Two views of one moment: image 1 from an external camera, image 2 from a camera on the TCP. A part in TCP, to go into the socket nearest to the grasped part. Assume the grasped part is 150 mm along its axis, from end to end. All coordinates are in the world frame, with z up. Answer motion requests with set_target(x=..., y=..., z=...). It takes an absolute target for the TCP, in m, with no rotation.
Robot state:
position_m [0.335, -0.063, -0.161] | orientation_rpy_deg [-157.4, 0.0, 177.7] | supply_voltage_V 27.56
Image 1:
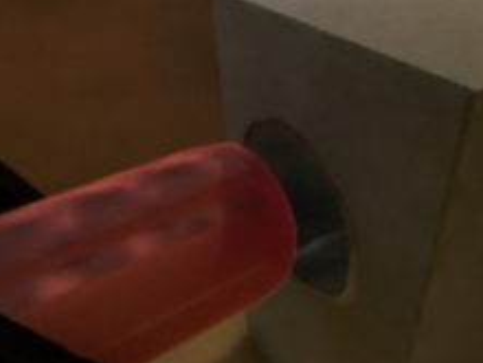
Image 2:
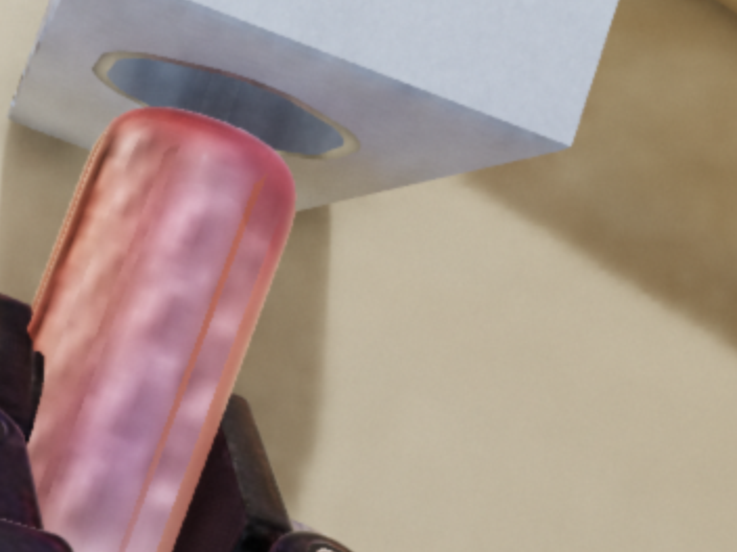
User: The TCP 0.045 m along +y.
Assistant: set_target(x=0.335, y=-0.018, z=-0.161)
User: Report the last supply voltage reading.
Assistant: 27.56 V
